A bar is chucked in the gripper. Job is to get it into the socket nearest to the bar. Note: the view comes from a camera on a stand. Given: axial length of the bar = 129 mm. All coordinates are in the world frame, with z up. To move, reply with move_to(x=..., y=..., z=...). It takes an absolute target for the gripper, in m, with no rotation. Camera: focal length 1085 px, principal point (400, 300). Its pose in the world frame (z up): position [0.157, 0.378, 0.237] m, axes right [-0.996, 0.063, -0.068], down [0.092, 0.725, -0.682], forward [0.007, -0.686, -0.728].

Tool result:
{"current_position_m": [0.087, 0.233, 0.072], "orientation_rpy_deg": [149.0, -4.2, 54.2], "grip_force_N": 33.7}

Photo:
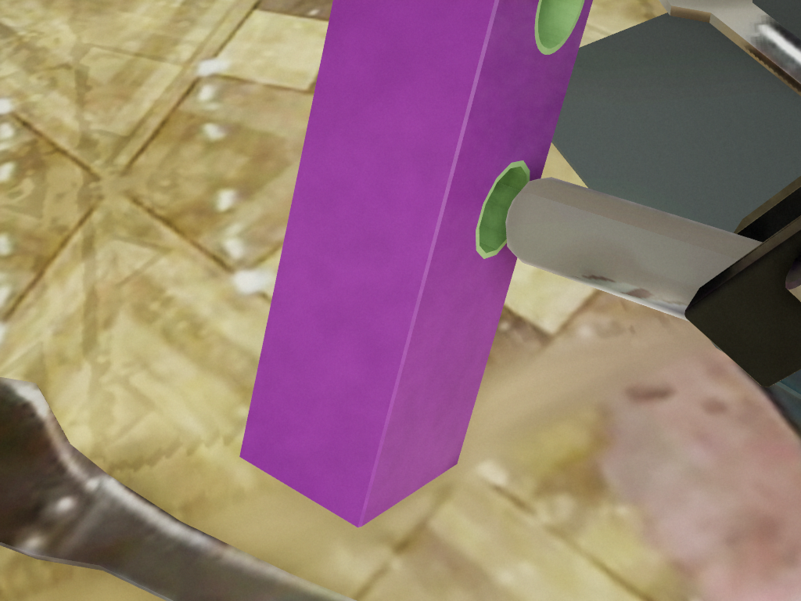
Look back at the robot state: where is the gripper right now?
[0.087, 0.233, 0.072]
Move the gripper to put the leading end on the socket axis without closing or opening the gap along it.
move_to(x=0.087, y=0.233, z=0.072)
